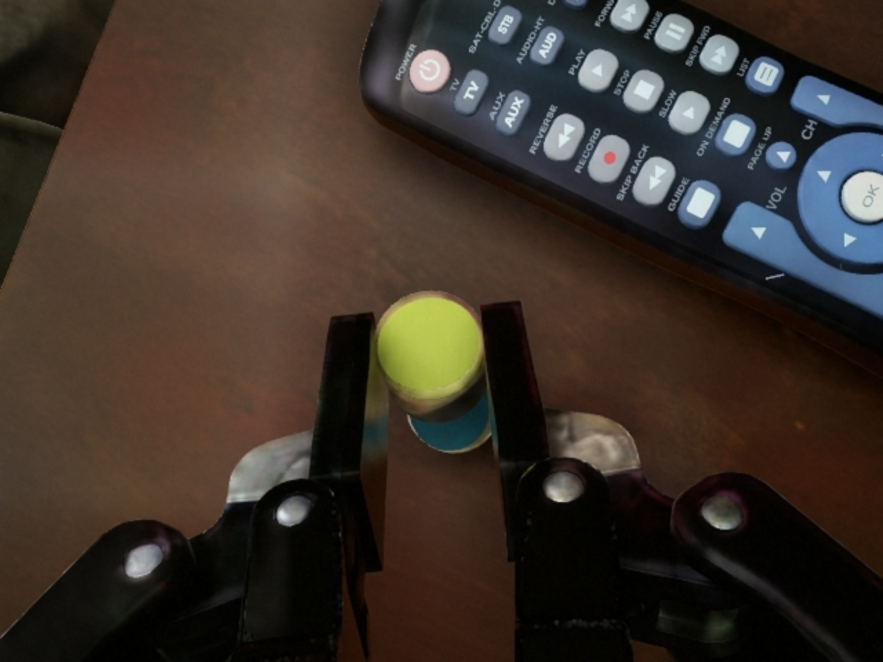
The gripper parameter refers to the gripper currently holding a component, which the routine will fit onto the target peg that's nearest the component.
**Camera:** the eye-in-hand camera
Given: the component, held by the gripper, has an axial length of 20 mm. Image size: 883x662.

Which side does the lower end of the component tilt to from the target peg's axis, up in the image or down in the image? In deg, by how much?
down, 10°
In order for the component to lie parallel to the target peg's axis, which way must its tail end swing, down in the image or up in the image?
down
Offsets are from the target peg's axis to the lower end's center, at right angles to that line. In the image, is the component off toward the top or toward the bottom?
Top
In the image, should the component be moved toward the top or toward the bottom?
Bottom
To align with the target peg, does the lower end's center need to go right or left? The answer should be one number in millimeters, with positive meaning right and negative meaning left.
2.4
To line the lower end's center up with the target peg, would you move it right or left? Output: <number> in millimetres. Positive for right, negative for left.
2.4
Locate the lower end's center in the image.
(437, 374)
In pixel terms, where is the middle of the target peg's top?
(452, 404)
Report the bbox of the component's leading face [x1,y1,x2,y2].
[386, 326, 488, 424]
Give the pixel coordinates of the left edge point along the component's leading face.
(386, 375)
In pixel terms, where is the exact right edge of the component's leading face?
(488, 373)
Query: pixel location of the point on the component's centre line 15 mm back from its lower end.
(431, 350)
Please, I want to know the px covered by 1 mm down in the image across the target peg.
5.2
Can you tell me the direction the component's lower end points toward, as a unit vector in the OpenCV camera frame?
[0.06, 0.31, 0.95]
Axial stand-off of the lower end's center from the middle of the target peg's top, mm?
Unclear from nearly end-on: about 7 to 26 mm. A look from the side would settle it.
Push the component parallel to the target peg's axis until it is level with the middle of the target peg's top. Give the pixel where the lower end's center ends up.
(440, 379)
